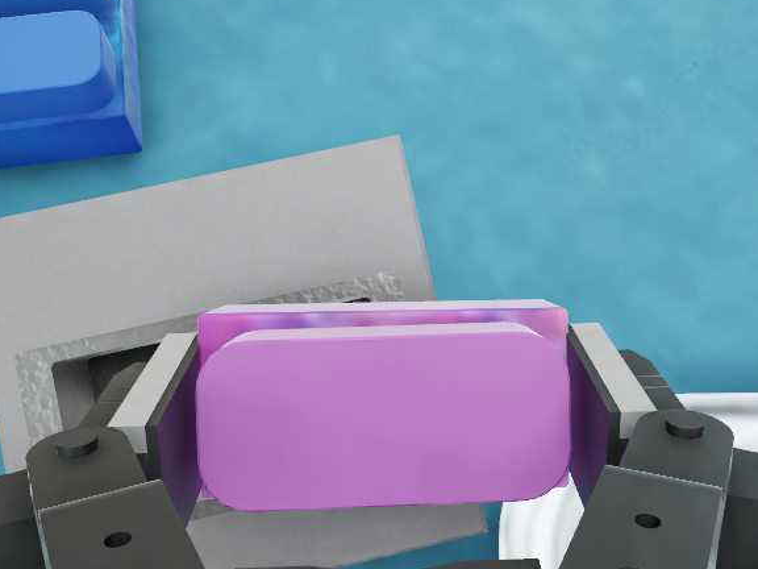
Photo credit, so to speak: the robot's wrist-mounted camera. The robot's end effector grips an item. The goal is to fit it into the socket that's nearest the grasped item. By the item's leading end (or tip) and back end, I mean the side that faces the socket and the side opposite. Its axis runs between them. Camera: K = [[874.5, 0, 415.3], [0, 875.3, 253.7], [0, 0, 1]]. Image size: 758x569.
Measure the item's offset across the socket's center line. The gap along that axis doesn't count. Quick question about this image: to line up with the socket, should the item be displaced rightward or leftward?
It should be displaced leftward.
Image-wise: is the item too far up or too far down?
Too far up
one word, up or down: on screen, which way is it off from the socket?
up
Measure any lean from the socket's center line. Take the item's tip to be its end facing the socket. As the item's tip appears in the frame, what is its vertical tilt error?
Tip tilted up
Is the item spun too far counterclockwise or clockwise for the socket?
Clockwise
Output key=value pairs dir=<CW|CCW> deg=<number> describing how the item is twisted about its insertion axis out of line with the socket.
dir=CW deg=11
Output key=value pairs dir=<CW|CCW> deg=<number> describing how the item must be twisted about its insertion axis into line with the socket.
dir=CCW deg=11
